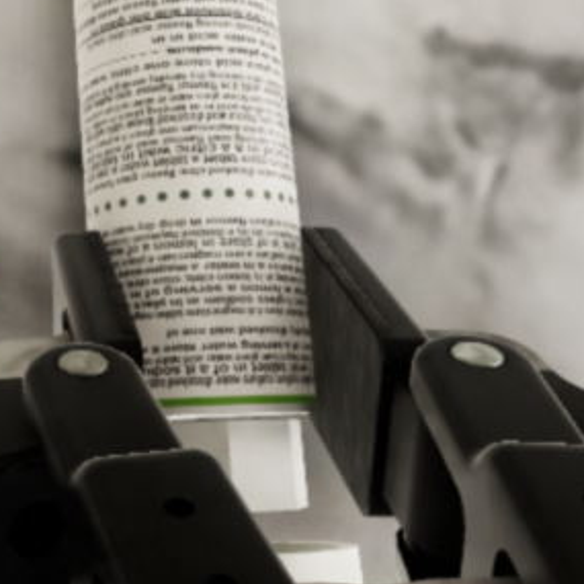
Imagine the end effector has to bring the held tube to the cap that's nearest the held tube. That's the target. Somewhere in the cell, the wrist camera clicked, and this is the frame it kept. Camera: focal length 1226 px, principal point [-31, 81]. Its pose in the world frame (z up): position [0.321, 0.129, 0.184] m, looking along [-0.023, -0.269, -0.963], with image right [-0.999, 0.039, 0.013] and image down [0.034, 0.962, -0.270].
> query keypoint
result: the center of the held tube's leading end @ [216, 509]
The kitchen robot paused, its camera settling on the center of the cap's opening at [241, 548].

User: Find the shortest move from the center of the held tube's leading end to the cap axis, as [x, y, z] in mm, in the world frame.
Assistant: [-2.7, 0.0, 0.4]
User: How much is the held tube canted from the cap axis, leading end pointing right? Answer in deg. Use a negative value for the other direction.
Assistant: -1
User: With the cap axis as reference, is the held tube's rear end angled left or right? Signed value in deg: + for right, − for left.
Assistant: 1
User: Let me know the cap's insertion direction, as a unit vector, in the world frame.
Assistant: [0.00, 1.00, 0.04]
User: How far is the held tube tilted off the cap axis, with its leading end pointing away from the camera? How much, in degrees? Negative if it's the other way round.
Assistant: 1
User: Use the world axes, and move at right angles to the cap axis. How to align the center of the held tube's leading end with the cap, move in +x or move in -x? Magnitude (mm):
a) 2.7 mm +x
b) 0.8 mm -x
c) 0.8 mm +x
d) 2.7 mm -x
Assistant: d
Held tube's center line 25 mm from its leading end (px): [199, 314]
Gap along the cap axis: 4.9 mm
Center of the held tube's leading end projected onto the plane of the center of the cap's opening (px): [220, 549]
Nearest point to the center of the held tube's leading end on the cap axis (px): [237, 508]
